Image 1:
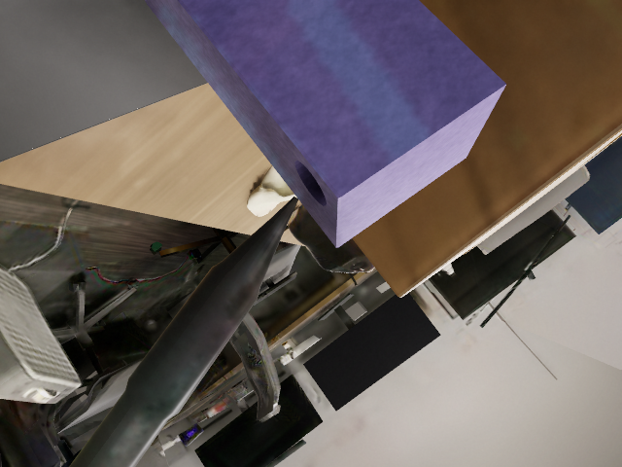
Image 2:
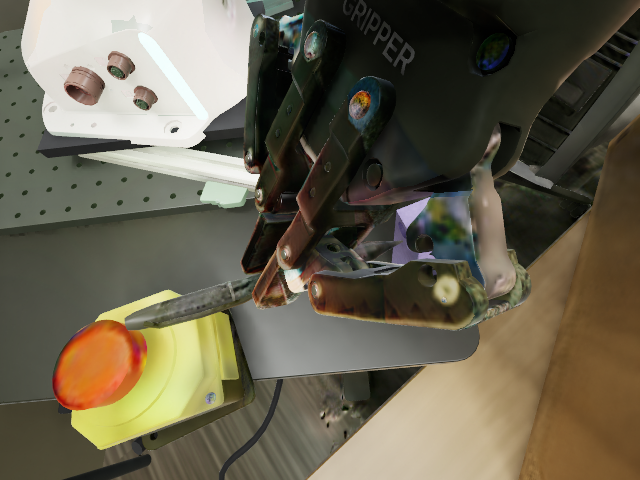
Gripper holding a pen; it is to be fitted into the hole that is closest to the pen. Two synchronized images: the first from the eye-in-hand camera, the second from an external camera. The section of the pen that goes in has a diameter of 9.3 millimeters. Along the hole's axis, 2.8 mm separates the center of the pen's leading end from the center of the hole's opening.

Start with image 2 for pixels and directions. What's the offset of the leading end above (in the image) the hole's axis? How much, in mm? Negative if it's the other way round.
-5.8
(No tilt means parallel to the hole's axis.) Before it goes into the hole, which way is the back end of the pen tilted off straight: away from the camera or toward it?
The back end is tilted 19.7° toward the camera.
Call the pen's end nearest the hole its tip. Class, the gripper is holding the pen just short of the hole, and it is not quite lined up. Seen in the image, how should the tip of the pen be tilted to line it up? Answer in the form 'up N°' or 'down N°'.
up 4.6°
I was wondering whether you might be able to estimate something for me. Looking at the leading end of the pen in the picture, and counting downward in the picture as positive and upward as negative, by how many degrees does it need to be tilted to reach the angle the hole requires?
-4.6°
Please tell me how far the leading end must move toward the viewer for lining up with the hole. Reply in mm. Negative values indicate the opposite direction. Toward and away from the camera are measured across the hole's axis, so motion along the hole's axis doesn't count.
-1.1
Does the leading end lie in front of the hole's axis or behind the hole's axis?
In front
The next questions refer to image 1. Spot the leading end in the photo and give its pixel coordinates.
[296, 198]
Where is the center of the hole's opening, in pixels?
[310, 183]
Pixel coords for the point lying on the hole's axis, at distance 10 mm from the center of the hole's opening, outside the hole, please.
[267, 212]
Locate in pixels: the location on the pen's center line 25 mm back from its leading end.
[222, 300]
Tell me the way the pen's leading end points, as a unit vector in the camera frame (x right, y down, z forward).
[0.56, -0.80, 0.19]
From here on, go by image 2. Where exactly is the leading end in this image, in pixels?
[402, 241]
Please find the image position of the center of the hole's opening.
[402, 230]
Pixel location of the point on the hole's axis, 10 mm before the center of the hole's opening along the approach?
[386, 236]
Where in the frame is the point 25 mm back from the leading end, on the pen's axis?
[364, 252]
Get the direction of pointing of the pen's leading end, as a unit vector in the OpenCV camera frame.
[0.90, -0.24, 0.36]
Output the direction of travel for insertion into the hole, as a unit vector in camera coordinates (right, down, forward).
[0.93, -0.36, 0.03]
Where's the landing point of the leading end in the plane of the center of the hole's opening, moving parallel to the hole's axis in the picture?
[406, 239]
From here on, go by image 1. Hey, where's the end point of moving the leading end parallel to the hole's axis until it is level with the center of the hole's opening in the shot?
[307, 190]
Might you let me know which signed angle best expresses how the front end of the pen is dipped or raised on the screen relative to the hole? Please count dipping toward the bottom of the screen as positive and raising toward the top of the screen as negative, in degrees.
-19.8°
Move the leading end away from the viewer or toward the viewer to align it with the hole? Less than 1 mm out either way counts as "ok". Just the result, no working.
Toward
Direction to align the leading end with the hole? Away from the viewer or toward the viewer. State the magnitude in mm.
Toward, 5.9 mm
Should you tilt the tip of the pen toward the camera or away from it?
toward
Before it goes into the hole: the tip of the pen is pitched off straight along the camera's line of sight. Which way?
Away from the lens
